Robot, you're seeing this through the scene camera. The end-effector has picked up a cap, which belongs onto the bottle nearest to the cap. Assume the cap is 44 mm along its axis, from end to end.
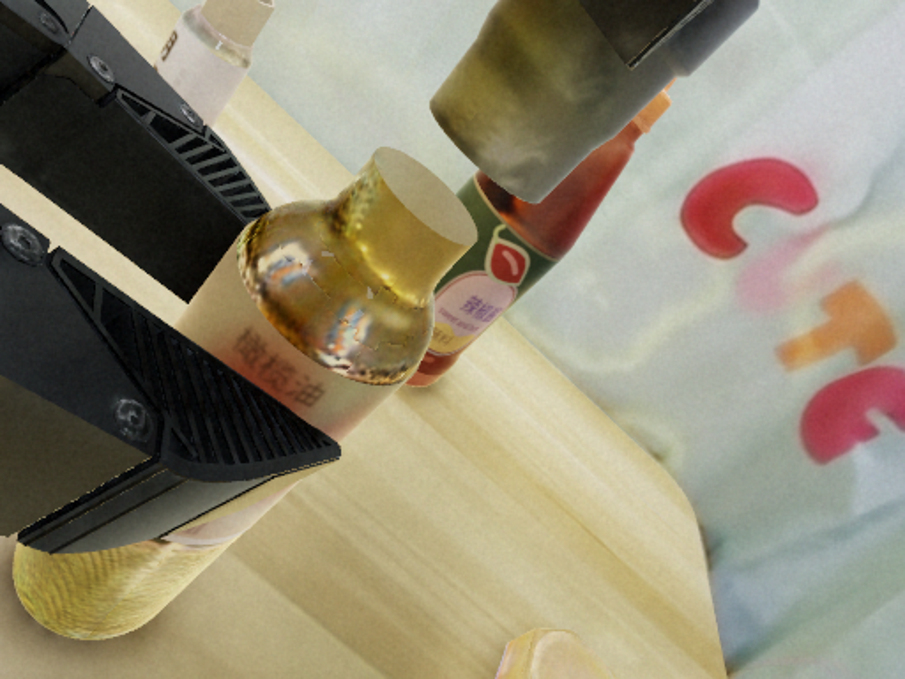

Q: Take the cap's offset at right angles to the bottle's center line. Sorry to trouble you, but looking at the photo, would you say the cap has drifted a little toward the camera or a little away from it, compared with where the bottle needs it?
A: away
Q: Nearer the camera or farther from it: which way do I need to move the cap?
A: Nearer the camera.
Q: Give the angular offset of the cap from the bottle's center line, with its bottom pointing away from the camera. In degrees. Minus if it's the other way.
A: -0.7
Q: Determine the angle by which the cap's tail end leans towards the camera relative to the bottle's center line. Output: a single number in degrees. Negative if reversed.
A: -0.7
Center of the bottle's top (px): (428, 195)
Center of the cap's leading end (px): (485, 152)
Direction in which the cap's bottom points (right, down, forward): [-0.64, 0.63, 0.44]
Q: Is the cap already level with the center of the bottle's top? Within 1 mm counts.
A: No
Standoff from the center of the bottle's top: 12.5 mm
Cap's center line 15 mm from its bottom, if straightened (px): (545, 86)
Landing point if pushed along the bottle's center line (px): (441, 202)
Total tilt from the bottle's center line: 1.4°
